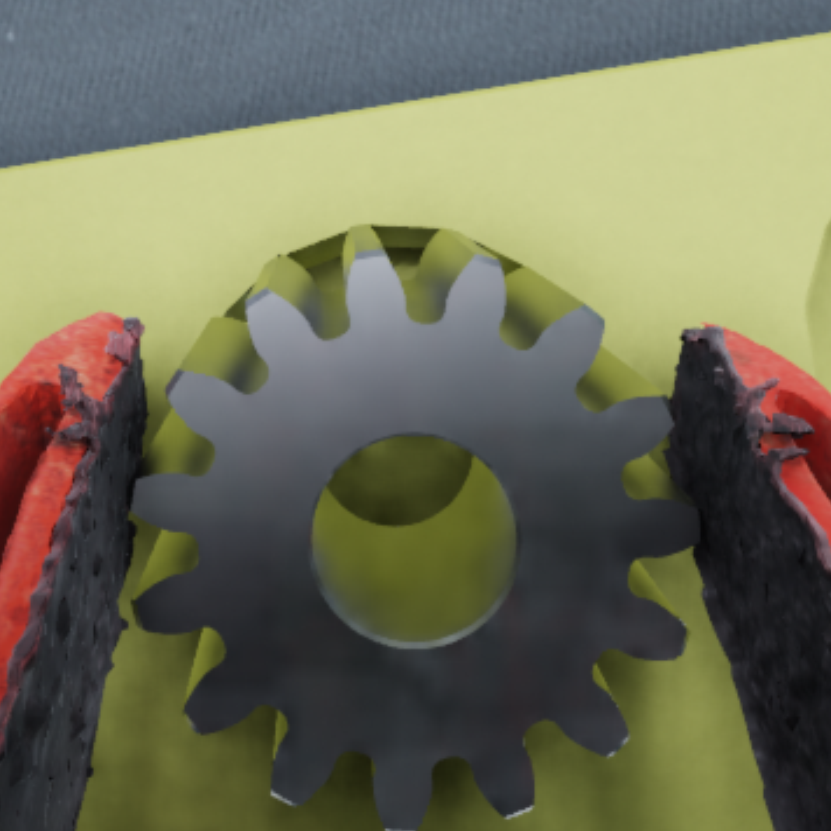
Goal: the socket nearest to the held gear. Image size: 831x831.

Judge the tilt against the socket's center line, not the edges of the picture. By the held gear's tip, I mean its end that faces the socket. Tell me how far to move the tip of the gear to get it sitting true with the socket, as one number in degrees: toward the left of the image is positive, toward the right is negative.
-3°
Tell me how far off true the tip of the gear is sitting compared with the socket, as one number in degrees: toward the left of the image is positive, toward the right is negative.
3°
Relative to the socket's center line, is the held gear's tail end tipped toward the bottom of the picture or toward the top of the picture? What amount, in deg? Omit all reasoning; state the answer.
14° down
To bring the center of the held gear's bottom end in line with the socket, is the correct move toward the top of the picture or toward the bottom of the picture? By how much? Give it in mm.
0.6 mm up
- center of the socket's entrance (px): [397, 438]
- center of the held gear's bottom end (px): [394, 445]
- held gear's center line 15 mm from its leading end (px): [404, 494]
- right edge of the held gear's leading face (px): [617, 442]
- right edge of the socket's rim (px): [617, 438]
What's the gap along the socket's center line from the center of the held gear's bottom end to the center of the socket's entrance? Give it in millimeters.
Unclear when looking along the axis: about 0 to 11 mm. A side view would settle it.
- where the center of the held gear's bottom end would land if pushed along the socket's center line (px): [394, 444]
